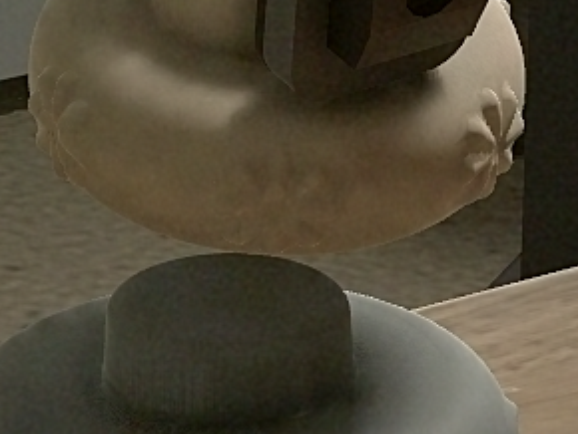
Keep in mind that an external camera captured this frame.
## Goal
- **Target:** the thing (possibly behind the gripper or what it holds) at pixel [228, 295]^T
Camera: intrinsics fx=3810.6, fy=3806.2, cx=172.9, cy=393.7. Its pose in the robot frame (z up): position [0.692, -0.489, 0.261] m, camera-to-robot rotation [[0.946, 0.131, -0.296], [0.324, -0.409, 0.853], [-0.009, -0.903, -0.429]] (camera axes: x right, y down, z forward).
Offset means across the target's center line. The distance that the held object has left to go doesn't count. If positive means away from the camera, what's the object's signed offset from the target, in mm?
+12.3 mm

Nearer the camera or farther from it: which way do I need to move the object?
Nearer the camera.

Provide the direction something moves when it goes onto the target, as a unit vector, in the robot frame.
[0.00, 0.00, -1.00]

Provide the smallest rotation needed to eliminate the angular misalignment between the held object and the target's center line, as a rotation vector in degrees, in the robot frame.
[-9, -6, 0]

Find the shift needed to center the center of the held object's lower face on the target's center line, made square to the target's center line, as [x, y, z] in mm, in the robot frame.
[-0.6, -13.1, 0.0]

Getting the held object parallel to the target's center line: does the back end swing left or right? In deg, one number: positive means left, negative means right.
2.7

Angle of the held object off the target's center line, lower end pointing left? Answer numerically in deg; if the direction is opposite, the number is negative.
2.7

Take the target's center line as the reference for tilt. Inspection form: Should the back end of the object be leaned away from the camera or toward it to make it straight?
The back end should be leaned 10.5° away from the camera.

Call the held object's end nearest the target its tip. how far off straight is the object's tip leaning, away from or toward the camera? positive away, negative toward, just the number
+10.5°

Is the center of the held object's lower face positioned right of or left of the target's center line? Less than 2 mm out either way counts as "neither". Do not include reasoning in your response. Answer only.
Right

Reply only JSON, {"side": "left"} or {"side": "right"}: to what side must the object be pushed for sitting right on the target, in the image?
{"side": "left"}

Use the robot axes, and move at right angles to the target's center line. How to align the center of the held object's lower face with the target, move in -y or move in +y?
-y

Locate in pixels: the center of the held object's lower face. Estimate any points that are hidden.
(272, 144)

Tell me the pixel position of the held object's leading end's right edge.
(492, 152)

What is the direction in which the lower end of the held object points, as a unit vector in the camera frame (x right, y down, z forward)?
[-0.03, 0.81, 0.59]

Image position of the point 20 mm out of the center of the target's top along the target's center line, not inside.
(228, 116)

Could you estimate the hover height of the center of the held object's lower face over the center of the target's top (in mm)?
12.1 mm

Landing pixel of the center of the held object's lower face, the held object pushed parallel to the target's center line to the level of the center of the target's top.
(272, 248)
